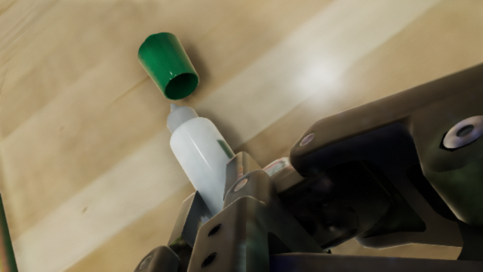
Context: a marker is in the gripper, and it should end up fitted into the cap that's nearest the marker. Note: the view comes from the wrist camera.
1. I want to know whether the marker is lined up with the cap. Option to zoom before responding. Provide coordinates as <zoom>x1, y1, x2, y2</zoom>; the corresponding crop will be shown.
<zoom>110, 60, 260, 210</zoom>
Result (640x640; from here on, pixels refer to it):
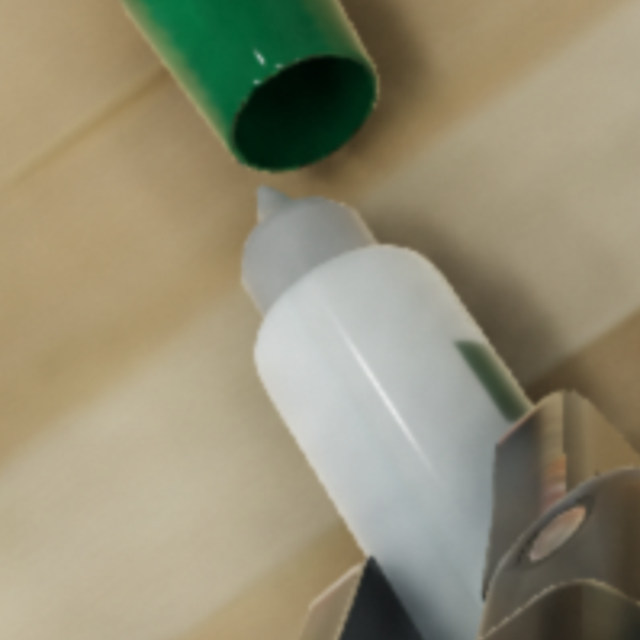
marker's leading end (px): [262, 189]
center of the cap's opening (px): [304, 113]
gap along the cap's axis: 4.6 mm
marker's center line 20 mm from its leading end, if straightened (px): [361, 355]
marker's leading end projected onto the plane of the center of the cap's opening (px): [241, 154]

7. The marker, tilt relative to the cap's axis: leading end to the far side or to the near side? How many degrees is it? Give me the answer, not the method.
near side, 1 deg

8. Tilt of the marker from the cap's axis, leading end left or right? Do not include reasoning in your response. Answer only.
left

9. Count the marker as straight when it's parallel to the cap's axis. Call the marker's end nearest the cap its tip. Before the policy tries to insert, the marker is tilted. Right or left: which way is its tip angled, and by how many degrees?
Left, 2 degrees
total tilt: 2 deg
